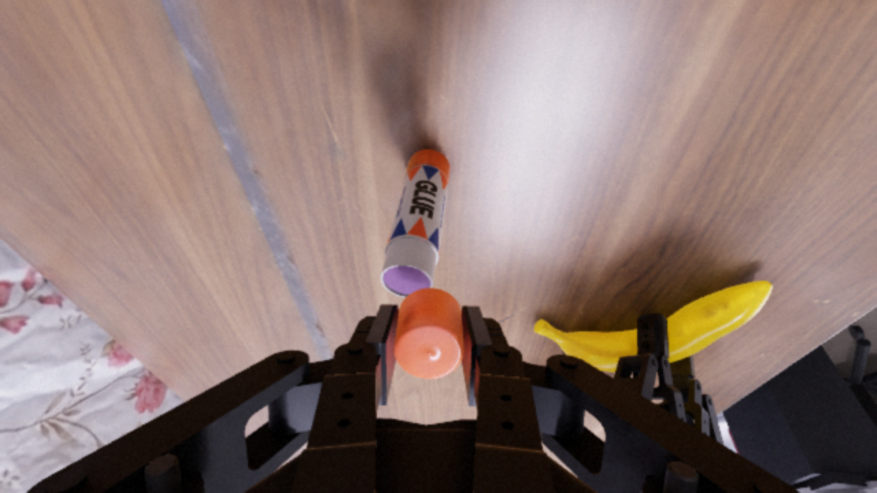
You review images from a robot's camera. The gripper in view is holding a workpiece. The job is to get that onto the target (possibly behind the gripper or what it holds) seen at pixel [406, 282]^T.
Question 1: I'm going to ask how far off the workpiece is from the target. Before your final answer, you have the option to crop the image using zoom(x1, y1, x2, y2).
zoom(340, 240, 530, 430)
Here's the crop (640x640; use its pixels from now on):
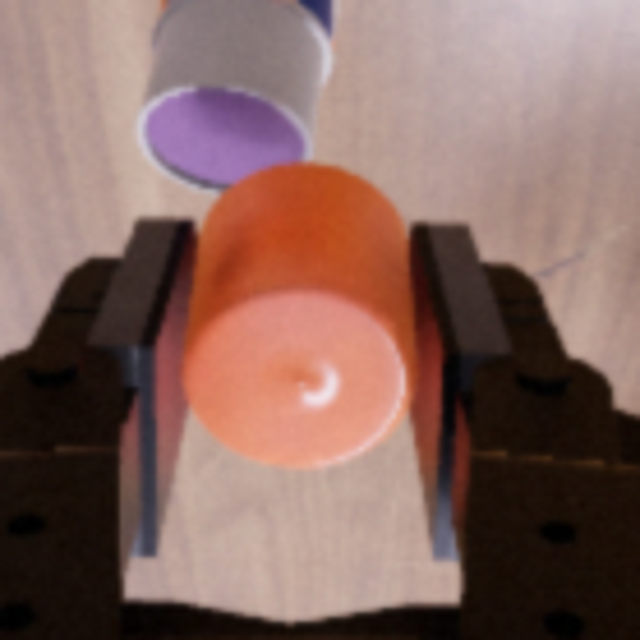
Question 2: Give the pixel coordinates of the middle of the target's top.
(224, 143)
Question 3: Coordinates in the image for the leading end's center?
(303, 253)
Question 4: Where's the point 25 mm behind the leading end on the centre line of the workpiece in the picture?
(299, 383)
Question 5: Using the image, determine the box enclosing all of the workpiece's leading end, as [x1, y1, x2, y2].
[197, 162, 409, 339]
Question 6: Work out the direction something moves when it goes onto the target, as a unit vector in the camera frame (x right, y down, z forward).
[0.10, -0.71, 0.69]
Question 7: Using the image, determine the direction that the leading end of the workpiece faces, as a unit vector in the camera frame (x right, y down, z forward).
[0.00, -0.41, 0.91]
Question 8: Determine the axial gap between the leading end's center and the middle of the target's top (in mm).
18.1 mm
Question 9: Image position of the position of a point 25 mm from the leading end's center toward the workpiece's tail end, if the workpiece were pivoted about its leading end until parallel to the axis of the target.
(279, 436)
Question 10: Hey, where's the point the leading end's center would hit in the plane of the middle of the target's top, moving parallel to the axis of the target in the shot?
(318, 143)
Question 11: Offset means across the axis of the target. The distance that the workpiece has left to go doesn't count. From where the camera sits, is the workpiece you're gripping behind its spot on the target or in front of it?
In front
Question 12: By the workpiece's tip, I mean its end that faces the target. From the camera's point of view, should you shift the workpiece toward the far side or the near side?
The far side
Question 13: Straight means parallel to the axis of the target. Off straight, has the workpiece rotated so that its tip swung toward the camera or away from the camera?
Away from the camera
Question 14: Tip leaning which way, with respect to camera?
Away from the camera.
